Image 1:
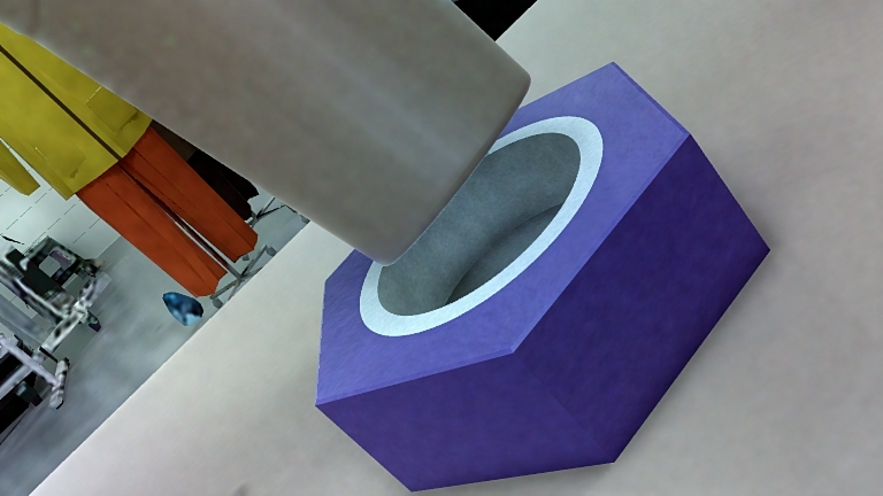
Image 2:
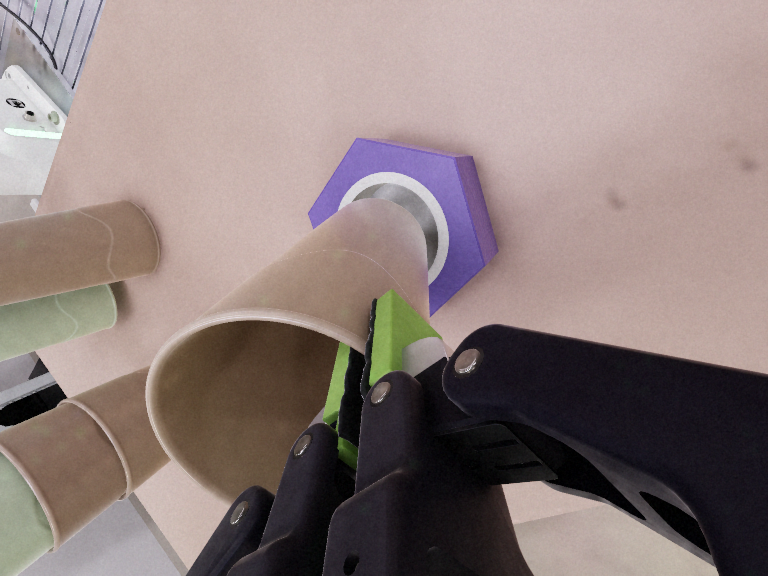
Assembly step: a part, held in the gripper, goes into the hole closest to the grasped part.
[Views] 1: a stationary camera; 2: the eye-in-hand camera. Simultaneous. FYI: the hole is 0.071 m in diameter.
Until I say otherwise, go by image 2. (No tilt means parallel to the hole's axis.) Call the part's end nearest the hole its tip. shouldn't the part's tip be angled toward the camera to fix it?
yes
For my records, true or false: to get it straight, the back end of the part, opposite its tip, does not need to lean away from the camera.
False
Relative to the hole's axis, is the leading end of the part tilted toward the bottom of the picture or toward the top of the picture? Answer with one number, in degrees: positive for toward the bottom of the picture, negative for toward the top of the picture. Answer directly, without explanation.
-15
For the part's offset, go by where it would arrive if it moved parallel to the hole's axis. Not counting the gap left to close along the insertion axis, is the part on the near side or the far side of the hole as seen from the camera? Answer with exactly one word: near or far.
far
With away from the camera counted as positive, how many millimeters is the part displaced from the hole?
5.0 mm
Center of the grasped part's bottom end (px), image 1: (458, 174)
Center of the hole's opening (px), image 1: (473, 219)
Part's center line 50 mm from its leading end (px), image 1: (314, 61)
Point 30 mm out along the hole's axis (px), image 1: (406, 142)
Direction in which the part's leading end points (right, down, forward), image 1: [0.79, 0.60, 0.12]
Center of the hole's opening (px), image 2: (388, 237)
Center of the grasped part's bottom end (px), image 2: (375, 247)
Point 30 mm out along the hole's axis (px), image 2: (366, 246)
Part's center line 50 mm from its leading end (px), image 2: (360, 281)
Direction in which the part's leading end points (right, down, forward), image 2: [0.15, -0.45, 0.88]
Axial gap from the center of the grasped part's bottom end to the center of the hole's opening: 12.3 mm
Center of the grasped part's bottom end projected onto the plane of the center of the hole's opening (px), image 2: (384, 243)
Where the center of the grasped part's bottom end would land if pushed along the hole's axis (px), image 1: (485, 205)
